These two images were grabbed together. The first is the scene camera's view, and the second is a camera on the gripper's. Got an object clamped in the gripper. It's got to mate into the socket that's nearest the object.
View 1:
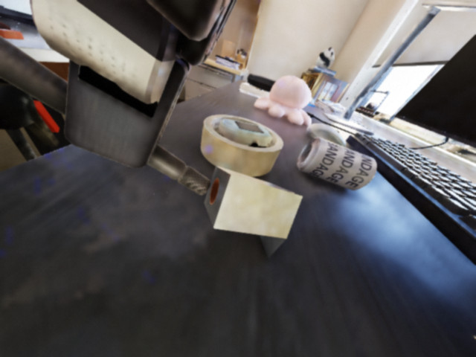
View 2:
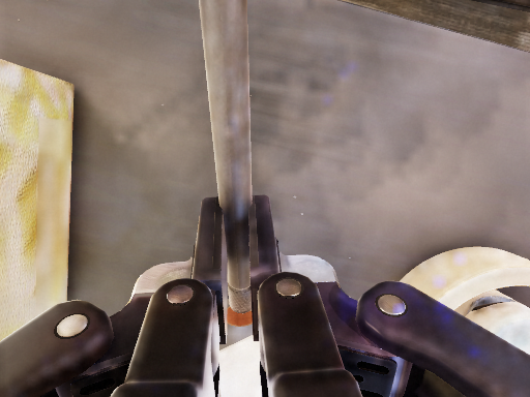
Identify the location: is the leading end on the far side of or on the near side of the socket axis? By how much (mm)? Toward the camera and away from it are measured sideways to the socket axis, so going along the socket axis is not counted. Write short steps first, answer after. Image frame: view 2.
View 2: leading end at [242, 304], socket at [241, 314]
View 1: leading end at [205, 187], socket at [214, 190]
Let g be the gap along the axis, d the offset away from view 2's camera, and s the offset to the right in view 2
s ≈ 0.4 mm
In view 2 it looks 3.6 mm out along the axis: 0.8 g + 0.6 d = 3.6
In view 1 it looks -0.5 mm across the axis (down is positive): 0.76 d - 0.65 s = -0.5
Solving: g = 4.7 mm, d = -0.3 mm
=> near side, 0.3 mm
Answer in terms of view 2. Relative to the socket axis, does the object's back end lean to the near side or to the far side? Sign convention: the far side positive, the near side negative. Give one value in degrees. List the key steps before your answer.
If it were straight, the object would be seen about 55° from end-on
It's seen about 33° from end-on
Its back end leans 55 - 33 = 22° to the near side, so its leading end points to the far side
=> -22
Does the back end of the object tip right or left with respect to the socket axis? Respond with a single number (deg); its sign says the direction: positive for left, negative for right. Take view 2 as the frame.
-1
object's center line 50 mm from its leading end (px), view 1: [86, 112]
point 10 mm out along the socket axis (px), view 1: [195, 186]
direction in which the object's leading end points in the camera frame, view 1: [0.65, 0.53, 0.54]
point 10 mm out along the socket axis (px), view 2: [239, 291]
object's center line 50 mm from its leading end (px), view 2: [236, 204]
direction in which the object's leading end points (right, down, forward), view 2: [-0.01, 0.74, 0.67]
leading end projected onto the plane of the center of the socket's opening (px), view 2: [242, 314]
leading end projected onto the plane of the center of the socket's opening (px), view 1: [214, 190]
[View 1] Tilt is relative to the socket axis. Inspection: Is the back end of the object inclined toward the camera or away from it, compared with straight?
The back end is inclined 14° toward the camera.
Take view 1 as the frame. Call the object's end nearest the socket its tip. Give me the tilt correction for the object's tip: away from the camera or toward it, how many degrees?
Toward the camera, 14°
